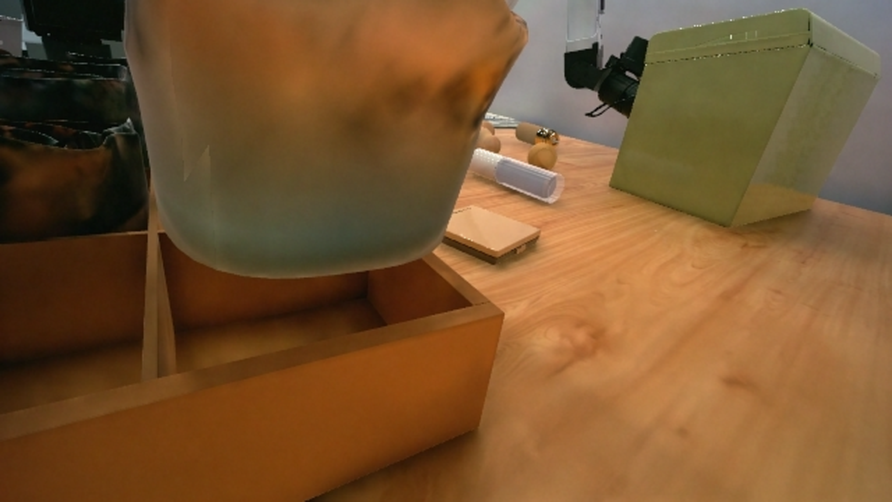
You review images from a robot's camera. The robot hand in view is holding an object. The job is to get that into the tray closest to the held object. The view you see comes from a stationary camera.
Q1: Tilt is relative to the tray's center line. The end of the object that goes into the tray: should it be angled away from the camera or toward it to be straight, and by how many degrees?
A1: Toward the camera, 16°
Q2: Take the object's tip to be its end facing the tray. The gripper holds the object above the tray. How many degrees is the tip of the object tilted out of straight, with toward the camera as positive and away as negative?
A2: -16°
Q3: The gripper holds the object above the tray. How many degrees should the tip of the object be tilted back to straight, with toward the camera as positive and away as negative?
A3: +16°
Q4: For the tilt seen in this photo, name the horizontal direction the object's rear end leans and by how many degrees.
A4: Right, 5°
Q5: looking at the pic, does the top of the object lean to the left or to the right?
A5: right
